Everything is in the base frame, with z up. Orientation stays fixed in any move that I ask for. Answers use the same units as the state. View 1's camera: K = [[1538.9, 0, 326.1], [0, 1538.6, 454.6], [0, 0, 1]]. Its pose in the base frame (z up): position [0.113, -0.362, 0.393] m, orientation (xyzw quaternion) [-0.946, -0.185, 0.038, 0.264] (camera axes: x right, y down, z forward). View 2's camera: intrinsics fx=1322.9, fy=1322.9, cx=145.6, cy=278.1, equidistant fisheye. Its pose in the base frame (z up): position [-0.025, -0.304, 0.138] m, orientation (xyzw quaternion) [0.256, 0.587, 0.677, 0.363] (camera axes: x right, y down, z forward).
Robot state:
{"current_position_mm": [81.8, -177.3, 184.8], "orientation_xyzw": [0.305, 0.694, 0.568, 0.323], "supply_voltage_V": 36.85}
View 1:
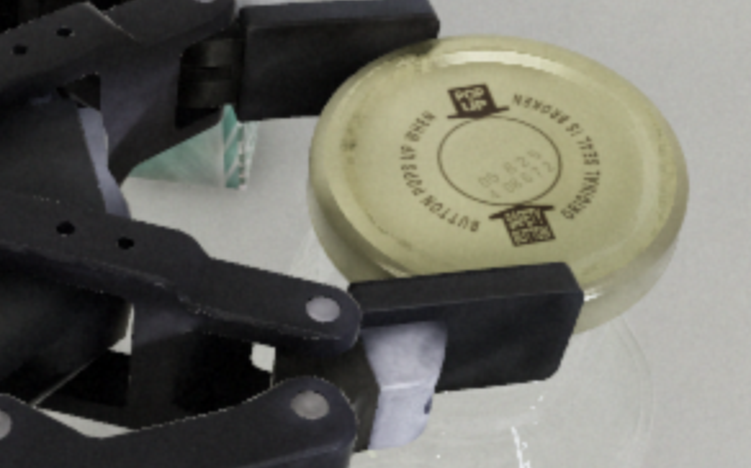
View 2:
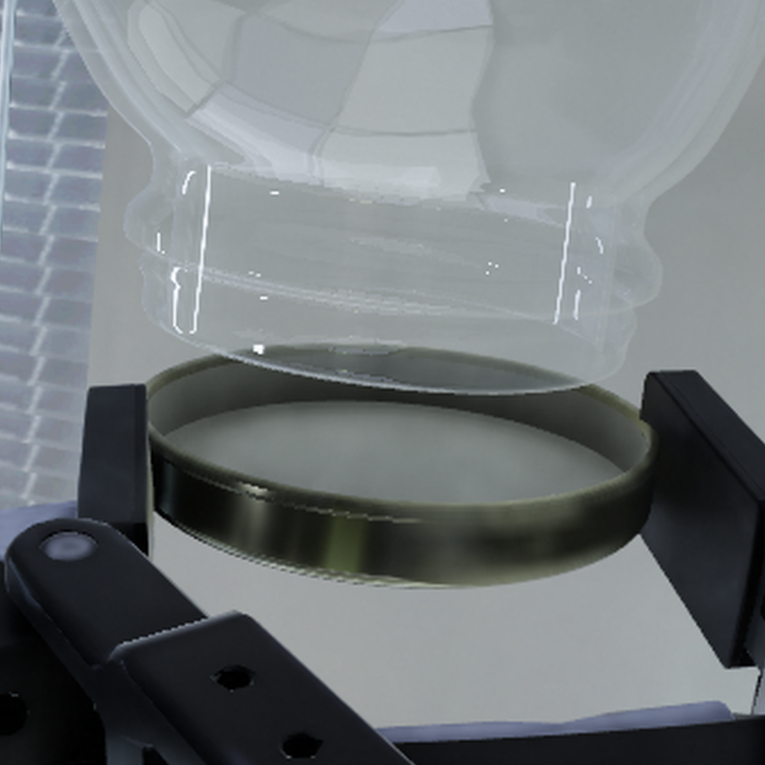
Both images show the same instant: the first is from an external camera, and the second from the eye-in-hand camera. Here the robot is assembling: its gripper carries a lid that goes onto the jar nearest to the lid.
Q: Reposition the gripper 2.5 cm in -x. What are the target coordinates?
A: [56.8, -177.3, 184.8]
